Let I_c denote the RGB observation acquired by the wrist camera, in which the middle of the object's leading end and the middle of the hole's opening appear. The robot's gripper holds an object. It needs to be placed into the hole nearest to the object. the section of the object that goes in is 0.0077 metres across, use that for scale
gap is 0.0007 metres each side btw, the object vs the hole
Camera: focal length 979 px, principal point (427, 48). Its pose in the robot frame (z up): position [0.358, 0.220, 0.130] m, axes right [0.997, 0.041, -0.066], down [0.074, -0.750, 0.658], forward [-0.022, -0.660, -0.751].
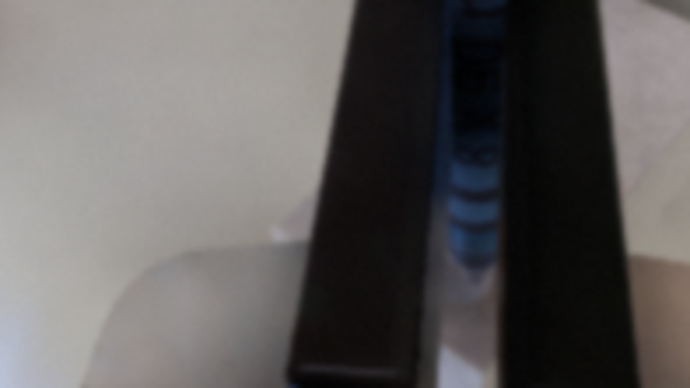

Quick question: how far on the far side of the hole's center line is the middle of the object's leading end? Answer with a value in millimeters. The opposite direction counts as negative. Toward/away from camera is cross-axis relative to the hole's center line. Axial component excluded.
-0.3
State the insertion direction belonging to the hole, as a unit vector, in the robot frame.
[0.00, -1.00, 0.00]
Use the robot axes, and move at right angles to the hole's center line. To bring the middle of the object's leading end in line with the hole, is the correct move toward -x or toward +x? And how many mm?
-x, 2.3 mm
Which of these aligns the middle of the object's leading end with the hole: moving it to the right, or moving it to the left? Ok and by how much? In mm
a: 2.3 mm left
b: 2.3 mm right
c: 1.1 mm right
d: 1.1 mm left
a
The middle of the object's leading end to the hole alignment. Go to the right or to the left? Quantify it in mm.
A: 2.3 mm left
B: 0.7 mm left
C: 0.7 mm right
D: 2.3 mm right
A
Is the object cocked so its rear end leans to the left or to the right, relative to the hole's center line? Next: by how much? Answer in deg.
Left, 2.9 degrees
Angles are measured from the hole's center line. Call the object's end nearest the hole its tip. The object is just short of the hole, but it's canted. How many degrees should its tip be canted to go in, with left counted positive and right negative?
+2.9°
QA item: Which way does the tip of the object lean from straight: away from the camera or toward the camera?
The tip leans 10.5° away from the camera.
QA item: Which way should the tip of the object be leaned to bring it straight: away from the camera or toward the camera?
The tip should be leaned 10.5° toward the camera.
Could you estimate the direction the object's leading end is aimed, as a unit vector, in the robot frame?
[0.06, -0.98, -0.18]
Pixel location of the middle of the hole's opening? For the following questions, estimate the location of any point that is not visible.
(457, 272)
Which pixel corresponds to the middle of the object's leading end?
(475, 275)
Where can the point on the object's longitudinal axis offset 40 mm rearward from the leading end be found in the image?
(478, 76)
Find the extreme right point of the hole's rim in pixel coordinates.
(494, 276)
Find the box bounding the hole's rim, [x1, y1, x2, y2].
[419, 241, 494, 304]
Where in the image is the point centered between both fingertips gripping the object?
(479, 51)
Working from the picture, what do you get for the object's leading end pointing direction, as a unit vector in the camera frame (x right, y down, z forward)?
[0.03, 0.62, 0.78]
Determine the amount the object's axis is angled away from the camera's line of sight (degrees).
25.5 degrees
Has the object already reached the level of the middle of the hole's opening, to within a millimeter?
Yes
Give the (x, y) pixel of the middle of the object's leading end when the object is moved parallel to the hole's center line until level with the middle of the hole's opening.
(475, 276)
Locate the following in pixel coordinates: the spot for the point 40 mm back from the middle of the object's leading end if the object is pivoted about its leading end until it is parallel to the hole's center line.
(507, 21)
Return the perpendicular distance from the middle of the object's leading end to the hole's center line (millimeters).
2.3 mm
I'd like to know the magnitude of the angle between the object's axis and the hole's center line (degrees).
10.9 degrees
